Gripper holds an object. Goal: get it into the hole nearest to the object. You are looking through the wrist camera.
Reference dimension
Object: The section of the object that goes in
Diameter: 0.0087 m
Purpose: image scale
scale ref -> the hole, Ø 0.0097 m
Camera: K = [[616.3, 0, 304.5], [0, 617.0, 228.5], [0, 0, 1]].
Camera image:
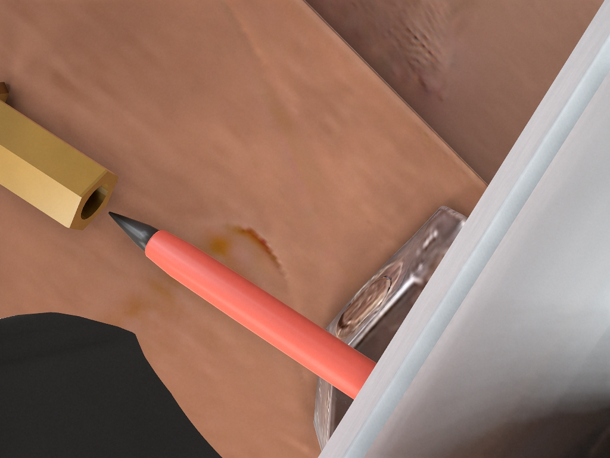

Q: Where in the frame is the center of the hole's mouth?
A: (94, 201)
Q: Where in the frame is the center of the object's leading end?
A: (109, 212)
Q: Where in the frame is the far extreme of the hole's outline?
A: (100, 205)
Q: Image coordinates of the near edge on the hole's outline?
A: (88, 197)
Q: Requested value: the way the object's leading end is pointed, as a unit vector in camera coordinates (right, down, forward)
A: [-0.84, -0.52, 0.19]
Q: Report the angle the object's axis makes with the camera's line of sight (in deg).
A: 64°
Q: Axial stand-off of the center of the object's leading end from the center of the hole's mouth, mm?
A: 3 mm
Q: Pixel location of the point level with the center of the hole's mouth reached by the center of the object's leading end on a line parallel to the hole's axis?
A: (99, 206)
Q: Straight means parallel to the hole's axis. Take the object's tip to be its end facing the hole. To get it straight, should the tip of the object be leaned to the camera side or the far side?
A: Lean it 10° to the camera side.
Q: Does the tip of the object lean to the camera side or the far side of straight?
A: It leans to the far side, by 10°.
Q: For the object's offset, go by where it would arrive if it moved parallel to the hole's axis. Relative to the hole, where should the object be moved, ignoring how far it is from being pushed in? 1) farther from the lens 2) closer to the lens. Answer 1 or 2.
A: 2
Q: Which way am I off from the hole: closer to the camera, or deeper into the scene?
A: Deeper into the scene.
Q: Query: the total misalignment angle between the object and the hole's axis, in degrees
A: 10°
